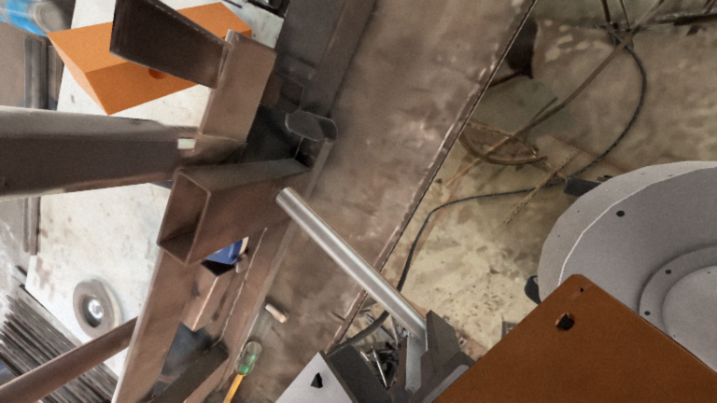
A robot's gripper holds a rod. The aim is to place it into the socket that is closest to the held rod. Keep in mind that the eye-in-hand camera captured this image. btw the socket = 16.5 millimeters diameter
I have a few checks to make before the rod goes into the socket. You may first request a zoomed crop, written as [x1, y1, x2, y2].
[90, 0, 410, 320]
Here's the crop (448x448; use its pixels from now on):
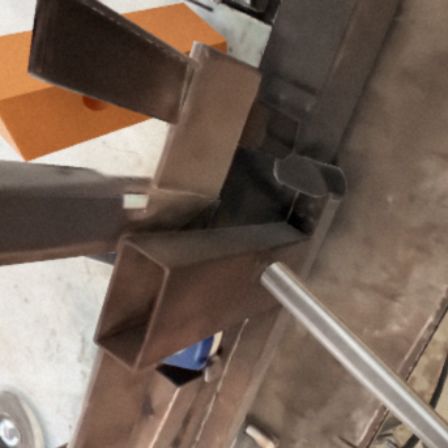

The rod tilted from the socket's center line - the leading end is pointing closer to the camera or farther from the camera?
Farther

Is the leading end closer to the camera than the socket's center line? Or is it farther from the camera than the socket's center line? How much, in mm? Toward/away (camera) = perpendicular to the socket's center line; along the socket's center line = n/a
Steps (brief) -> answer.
Leading end at (271, 272), socket at (98, 97)
Gap along the axis ≈ 140.1 mm
Pushed straight in, it lands at (102, 106)
Its miss has a component of 9.8 px farther from the camera
Scale that way ≈ 1.67 px/mm
Offset = 9.8 / 1.67 = 5.9 mm
Answer: Farther, 5.9 mm

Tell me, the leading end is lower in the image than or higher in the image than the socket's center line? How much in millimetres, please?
Lower, 2.5 mm

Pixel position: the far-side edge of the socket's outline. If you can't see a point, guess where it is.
(108, 107)

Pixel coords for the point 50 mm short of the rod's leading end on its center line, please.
(337, 336)

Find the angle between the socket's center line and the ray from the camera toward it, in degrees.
42 degrees

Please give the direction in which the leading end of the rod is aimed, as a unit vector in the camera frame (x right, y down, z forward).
[-0.71, -0.62, 0.33]

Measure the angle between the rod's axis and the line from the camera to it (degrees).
59 degrees

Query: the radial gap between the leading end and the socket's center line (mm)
6.4 mm
